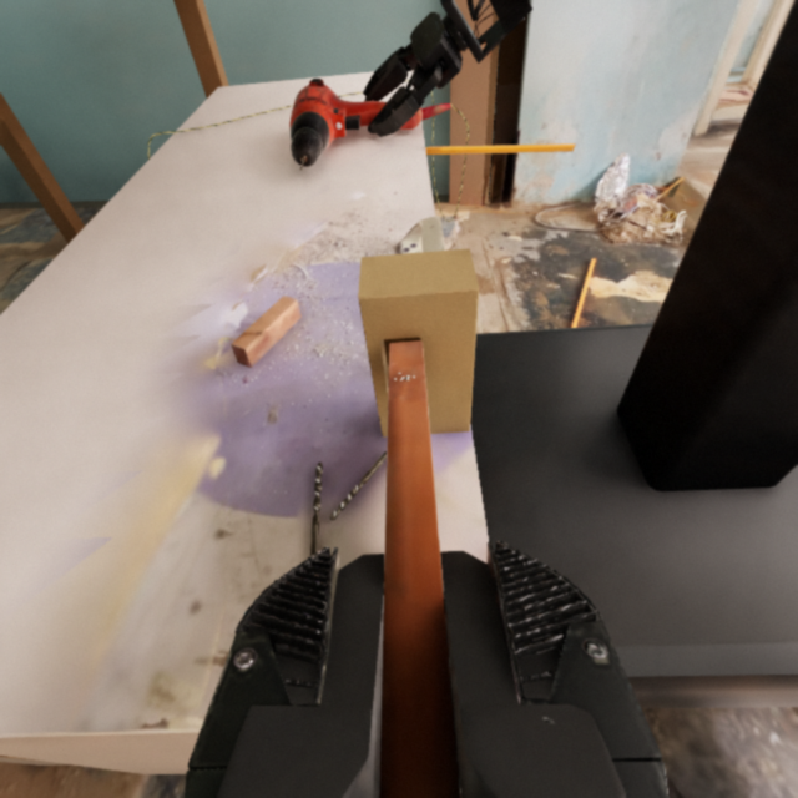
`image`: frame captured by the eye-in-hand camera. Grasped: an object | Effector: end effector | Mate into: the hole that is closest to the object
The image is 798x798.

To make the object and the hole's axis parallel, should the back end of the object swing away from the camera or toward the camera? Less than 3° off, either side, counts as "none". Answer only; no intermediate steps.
away
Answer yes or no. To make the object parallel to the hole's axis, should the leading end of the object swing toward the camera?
yes
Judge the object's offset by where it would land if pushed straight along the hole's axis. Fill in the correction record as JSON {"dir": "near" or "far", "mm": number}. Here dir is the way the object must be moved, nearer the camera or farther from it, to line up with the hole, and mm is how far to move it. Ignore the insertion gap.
{"dir": "far", "mm": 2.0}
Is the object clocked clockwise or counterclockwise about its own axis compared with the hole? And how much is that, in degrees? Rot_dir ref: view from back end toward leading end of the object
1° counterclockwise
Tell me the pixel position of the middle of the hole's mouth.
(403, 367)
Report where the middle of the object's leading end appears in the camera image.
(408, 371)
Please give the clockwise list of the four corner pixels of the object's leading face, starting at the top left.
(389, 343), (422, 340), (426, 396), (395, 398)
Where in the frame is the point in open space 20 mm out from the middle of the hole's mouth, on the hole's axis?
(403, 392)
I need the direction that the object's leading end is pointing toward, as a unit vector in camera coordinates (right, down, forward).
[0.00, -0.64, 0.77]
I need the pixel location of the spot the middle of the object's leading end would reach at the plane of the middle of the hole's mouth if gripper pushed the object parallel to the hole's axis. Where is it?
(408, 364)
